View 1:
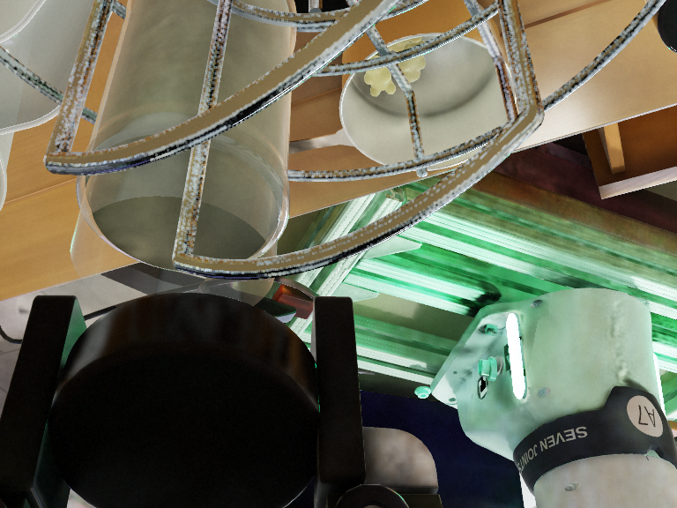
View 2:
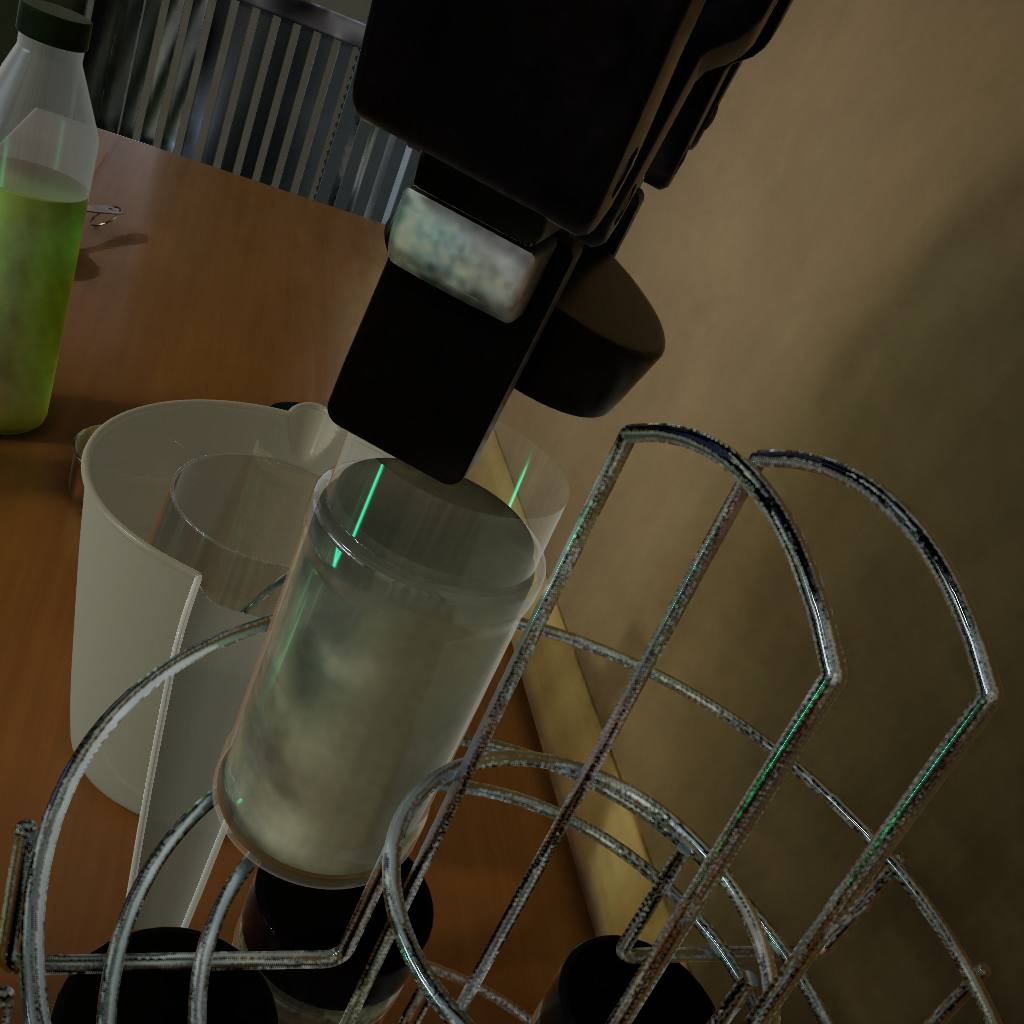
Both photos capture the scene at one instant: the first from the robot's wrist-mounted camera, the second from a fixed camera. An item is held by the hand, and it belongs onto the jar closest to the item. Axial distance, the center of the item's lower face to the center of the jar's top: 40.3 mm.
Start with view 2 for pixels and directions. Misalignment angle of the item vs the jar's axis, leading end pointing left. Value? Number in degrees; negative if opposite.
16.9

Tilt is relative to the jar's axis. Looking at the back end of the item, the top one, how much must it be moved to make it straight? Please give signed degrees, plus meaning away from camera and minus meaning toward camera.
+4.5°

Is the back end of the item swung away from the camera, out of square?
No

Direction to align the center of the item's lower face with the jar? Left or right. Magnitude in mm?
2.2 mm right

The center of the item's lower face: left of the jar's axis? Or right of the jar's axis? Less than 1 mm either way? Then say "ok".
left

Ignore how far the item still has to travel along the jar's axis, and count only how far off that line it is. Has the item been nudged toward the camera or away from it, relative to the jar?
Toward it
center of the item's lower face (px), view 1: (194,393)
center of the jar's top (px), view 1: (182,217)
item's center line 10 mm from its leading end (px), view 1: (189,436)
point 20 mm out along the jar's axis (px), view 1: (170,295)
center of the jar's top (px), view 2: (437,513)
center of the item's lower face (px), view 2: (504,313)
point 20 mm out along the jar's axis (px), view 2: (477,416)
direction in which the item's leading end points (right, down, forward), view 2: [-0.61, 0.64, 0.46]
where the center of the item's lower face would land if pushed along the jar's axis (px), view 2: (419,525)
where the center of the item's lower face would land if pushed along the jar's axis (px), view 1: (215,222)

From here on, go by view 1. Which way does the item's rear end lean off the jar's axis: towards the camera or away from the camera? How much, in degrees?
17.4 deg towards
